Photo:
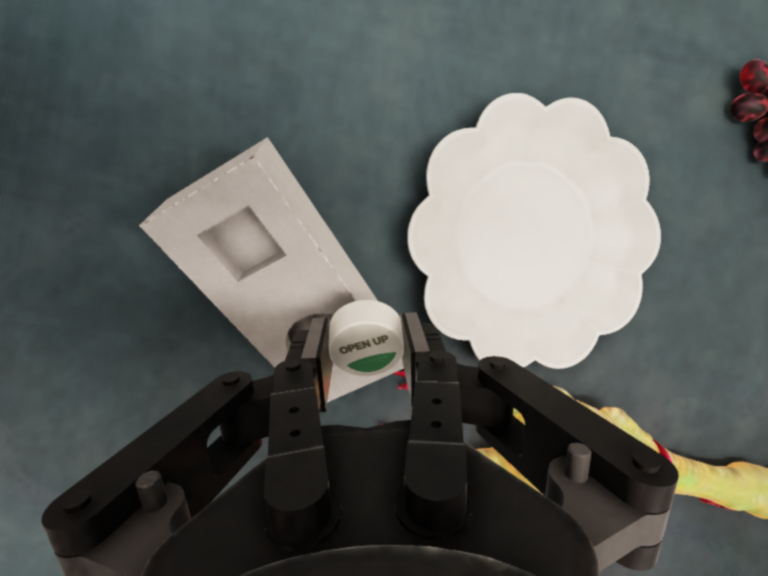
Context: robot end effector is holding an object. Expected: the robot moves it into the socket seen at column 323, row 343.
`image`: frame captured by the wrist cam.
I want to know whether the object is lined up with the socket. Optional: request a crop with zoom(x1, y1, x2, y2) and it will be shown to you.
zoom(210, 160, 520, 470)
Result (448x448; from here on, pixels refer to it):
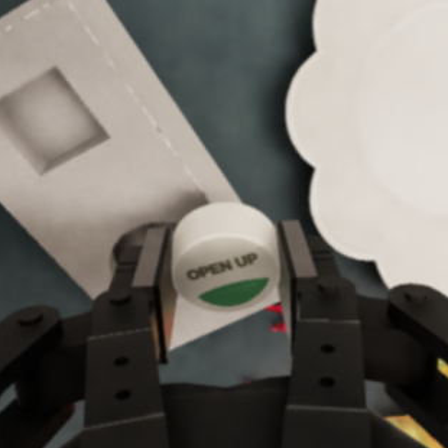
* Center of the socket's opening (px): [164, 265]
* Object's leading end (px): [225, 243]
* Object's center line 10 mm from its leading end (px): [226, 266]
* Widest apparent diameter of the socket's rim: 109 px
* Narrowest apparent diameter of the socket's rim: 83 px
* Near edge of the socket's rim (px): [164, 221]
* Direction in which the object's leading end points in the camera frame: [-0.06, -0.59, 0.81]
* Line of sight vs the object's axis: 42°
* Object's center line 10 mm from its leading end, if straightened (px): [226, 265]
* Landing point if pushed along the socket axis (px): [223, 209]
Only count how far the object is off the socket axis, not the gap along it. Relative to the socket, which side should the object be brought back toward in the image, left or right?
Left
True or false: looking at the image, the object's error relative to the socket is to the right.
True
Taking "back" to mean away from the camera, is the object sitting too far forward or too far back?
too far forward
